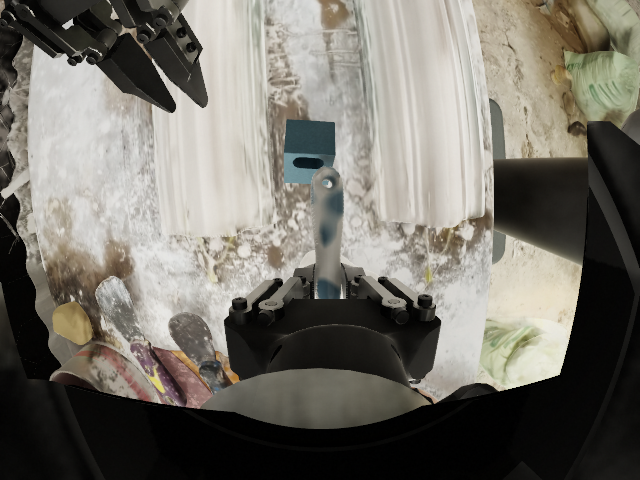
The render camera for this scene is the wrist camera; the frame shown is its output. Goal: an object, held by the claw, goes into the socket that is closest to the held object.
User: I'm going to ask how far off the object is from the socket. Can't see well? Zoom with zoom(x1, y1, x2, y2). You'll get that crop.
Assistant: zoom(210, 130, 400, 320)
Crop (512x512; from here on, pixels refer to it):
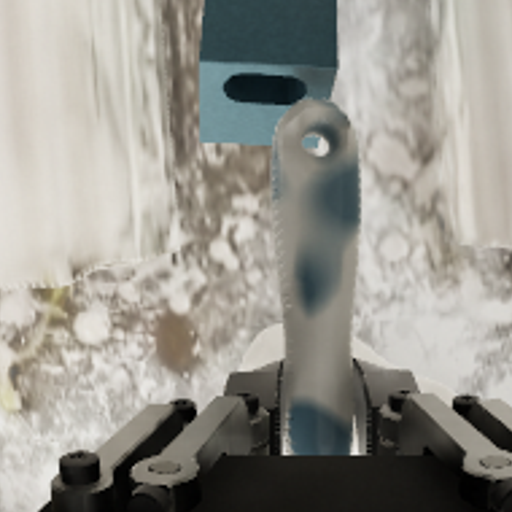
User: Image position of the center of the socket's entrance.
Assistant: (264, 89)
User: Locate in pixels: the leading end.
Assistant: (315, 101)
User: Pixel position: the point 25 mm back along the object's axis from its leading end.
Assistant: (317, 181)
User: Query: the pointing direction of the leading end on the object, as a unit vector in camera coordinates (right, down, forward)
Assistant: [-0.02, -0.98, 0.20]
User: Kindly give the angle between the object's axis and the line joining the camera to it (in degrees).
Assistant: 65
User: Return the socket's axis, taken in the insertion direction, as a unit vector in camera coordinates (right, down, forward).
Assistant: [0.00, -0.94, 0.33]
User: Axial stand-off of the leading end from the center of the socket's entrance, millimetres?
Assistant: 11 mm
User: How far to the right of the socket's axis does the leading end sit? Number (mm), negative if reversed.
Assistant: 15
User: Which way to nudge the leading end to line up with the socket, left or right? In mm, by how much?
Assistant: 15 mm left
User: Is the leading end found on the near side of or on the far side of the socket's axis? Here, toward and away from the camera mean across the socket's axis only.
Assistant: near side
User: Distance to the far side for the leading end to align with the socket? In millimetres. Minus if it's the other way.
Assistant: 11
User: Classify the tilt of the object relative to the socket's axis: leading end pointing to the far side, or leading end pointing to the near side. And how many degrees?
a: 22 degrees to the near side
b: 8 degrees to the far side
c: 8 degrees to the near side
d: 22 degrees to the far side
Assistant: c
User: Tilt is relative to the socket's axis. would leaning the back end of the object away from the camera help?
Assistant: no
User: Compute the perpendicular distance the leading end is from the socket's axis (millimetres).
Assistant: 19
